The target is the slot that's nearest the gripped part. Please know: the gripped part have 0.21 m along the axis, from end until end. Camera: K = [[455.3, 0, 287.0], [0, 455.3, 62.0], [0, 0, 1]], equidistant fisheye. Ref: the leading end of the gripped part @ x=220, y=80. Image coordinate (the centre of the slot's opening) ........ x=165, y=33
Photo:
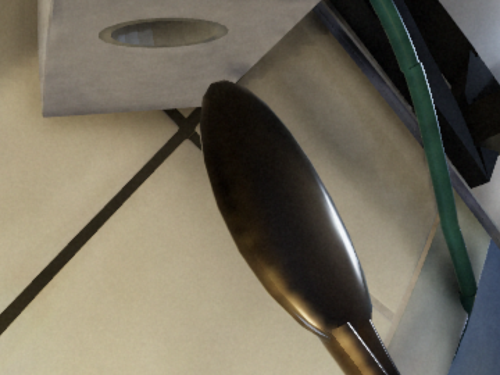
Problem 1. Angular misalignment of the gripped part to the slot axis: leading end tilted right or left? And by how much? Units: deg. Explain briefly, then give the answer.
Leading end at x=220, y=80
50 mm back along its center line: x=324, y=301
If it were straight, that would be at x=279, y=313
The difference has a component of 38.6 px right
At about 5.43 px/mm, that's 38.6 / 5.43 = 7.1 mm
Its rear end leans asin(7.1 / 50) = 8° that way, so its leading end points left
Final answer: 8 degrees left
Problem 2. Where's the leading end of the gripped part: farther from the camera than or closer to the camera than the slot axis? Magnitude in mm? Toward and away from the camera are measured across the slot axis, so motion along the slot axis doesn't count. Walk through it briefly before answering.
Leading end at x=220, y=80, slot at x=165, y=33
Gap along the axis ≈ 9.5 mm
Pushed straight in, it lands at x=212, y=41
Its miss has a component of 16.8 px farther from the camera
Scale that way ≈ 2.02 px/mm
Offset = 16.8 / 2.02 = 8.3 mm
Final answer: 8.3 mm farther
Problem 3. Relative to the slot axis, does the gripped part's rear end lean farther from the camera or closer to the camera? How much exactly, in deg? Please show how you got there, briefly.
If it were straight, the gripped part would be seen about 71° from end-on
It's seen about 55° from end-on
Its rear end leans 71 - 55 = 16° closer to the camera, so its leading end points farther from the camera
Final answer: 16 degrees closer
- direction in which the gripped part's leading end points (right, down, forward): [-0.41, -0.73, 0.55]
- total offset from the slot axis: 12.6 mm
